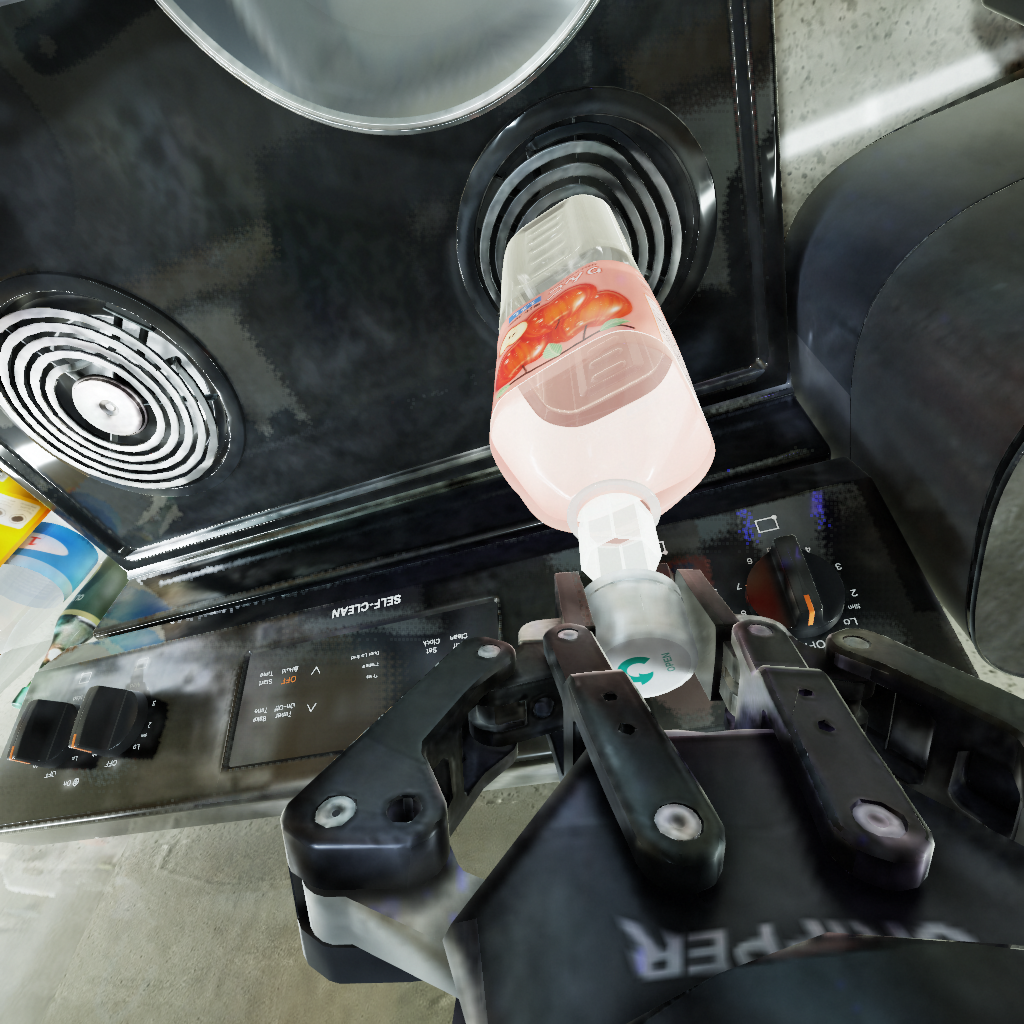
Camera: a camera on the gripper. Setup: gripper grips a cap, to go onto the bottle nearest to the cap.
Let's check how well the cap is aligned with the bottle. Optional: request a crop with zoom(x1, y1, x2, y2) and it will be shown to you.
zoom(490, 490, 730, 730)
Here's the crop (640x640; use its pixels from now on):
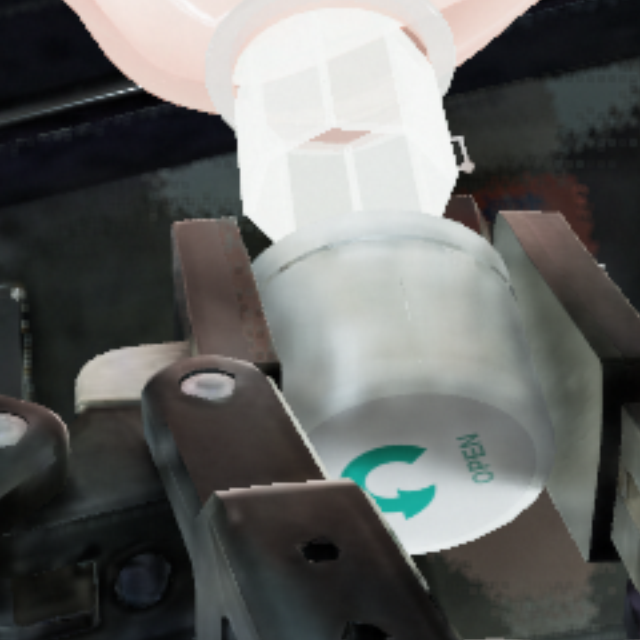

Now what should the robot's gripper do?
Tilt the cap's tail end 3 degrees left and 4 degrees to the far side, pivoting on its leading end. Then push it straight on.
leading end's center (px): (369, 304)
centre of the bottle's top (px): (348, 194)
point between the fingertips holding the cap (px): (360, 294)
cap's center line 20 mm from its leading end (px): (403, 450)
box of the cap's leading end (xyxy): [231, 205, 509, 392]
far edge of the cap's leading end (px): (384, 390)
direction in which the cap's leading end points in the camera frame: [-0.01, -0.62, 0.78]
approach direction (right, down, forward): [0.02, -0.68, 0.74]
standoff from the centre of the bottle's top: 17 mm
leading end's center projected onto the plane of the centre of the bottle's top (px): (350, 192)
